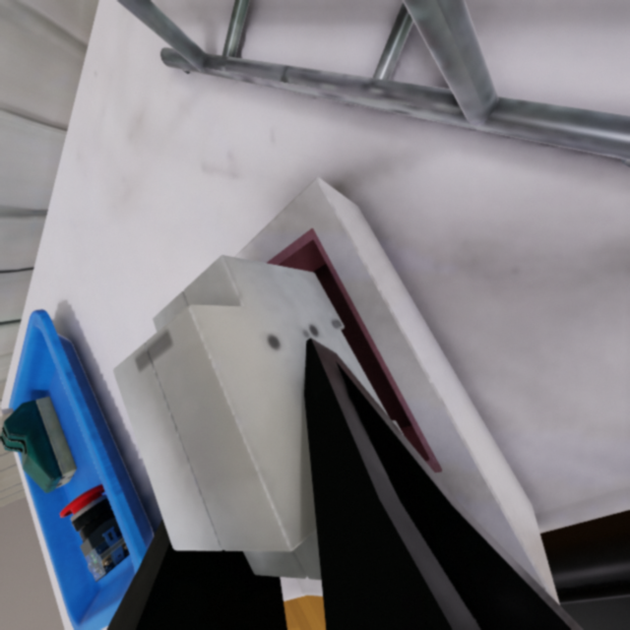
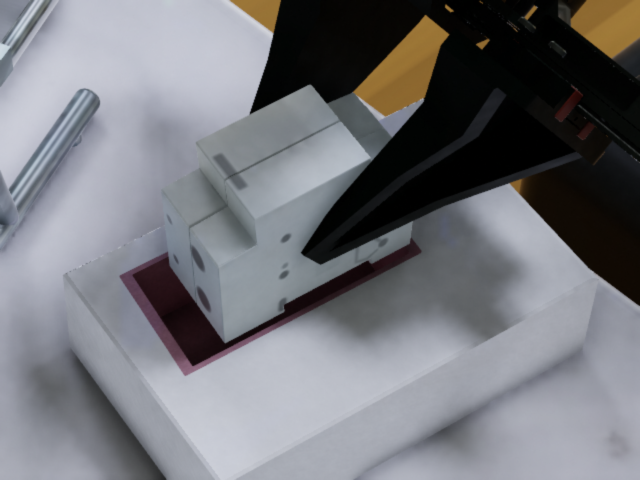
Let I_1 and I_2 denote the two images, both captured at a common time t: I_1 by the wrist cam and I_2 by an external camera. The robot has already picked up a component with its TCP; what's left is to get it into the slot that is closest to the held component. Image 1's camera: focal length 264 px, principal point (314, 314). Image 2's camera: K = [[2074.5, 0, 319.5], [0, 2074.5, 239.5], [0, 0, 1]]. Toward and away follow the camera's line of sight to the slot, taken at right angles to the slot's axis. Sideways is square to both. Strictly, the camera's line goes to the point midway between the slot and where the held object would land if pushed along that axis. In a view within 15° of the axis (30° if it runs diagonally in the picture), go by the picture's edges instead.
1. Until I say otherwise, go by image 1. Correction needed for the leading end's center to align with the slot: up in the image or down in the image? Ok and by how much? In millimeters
Up, 5.9 mm
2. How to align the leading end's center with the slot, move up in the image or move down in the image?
Up
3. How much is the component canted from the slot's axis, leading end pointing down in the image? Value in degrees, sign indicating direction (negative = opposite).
-1.3
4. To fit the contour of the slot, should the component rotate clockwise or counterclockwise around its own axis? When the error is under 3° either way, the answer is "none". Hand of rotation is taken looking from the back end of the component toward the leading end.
none
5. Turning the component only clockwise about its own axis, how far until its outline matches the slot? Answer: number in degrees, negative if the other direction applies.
1.3
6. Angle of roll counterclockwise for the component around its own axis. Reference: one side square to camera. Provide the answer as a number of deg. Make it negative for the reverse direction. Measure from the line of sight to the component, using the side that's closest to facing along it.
-5.5
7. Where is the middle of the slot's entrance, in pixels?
(320, 360)
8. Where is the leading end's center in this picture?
(324, 378)
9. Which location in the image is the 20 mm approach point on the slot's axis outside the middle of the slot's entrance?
(285, 376)
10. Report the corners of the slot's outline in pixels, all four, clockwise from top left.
(243, 290), (310, 233), (430, 459), (329, 481)
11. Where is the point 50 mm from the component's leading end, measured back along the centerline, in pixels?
(192, 464)
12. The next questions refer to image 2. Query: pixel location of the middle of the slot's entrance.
(271, 263)
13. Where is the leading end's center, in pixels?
(290, 255)
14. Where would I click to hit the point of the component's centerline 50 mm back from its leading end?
(298, 143)
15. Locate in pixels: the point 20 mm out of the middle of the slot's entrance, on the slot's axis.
(272, 221)
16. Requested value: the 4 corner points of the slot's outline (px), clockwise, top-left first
(125, 278), (344, 169), (415, 250), (192, 366)
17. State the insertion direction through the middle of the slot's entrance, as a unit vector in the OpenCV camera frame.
[-0.03, 0.62, 0.78]
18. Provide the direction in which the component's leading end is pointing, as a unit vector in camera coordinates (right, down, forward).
[-0.05, 0.63, 0.77]
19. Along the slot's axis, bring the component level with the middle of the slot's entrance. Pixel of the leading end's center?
(290, 258)
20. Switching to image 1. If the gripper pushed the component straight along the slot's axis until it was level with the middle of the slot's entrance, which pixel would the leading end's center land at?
(325, 377)
